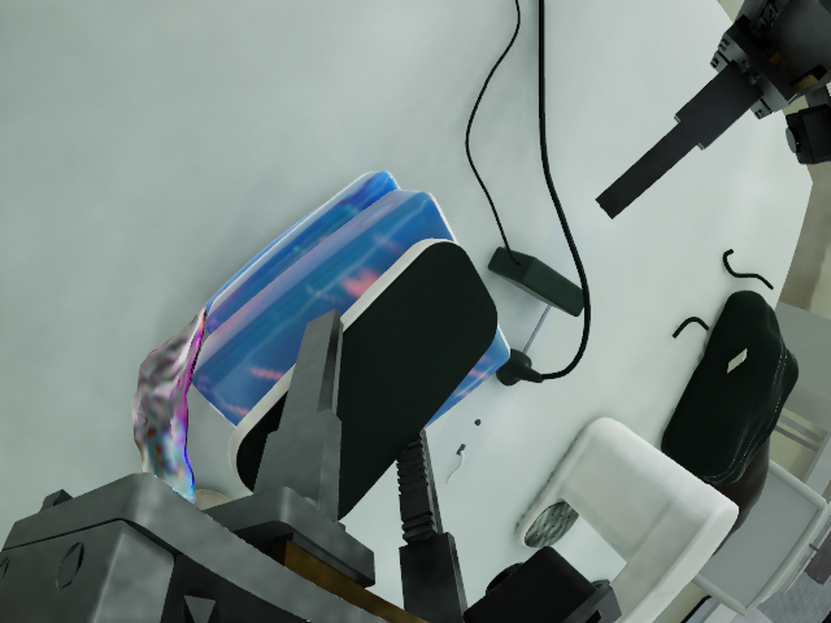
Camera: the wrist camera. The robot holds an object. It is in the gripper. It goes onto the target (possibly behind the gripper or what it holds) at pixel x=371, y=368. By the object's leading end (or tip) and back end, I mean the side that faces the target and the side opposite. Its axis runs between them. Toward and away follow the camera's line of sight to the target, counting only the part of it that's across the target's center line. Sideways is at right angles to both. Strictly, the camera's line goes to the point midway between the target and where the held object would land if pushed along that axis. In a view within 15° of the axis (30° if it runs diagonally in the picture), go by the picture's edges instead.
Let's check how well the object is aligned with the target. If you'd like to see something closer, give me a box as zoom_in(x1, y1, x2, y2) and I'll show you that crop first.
zoom_in(140, 70, 650, 580)
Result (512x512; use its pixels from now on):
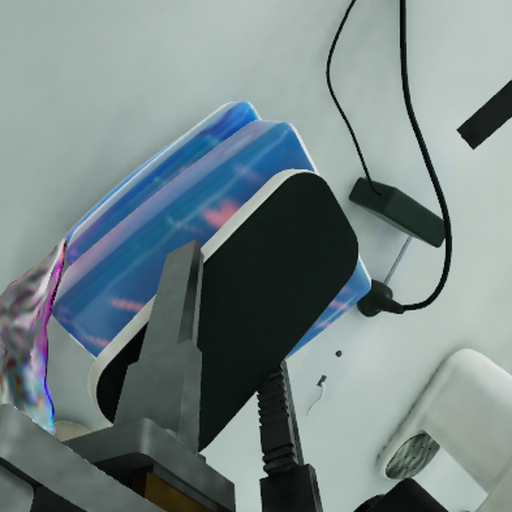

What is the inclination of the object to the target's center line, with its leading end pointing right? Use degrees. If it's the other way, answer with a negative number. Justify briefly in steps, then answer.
Leading end at [229, 309]
10 mm back along its center line: [242, 316]
If it were straight, that would be at [235, 320]
The difference has a component of 7.9 px right
At about 2.59 px/mm, that's 7.9 / 2.59 = 3.1 mm
Its back end leans asin(3.1 / 10) = 18° that way, so its leading end points left
Answer: -18

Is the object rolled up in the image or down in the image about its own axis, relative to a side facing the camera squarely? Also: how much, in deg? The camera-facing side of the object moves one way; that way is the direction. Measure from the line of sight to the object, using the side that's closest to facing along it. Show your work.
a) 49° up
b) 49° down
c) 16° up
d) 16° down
Across its leading end, its midline runs from [123, 424] to [324, 205]
Square to the camera, that would run from [155, 440] to [303, 179]
So it's rolled about 16° up in the image
Answer: c

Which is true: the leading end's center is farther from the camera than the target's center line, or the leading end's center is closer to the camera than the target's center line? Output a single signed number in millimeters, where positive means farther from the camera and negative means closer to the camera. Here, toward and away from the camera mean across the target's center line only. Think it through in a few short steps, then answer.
Leading end at [229, 309], target at [231, 299]
Gap along the axis ≈ 20.2 mm
Pushed straight on, it lands at [219, 290]
Its miss has a component of 14.1 px closer to the camera
Scale that way ≈ 1.98 px/mm
Offset = 14.1 / 1.98 = 7.1 mm
Answer: -7.1

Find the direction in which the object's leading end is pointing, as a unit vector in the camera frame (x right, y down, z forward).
[-0.59, -0.16, 0.79]

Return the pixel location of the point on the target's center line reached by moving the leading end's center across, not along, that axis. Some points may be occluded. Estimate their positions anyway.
[243, 319]
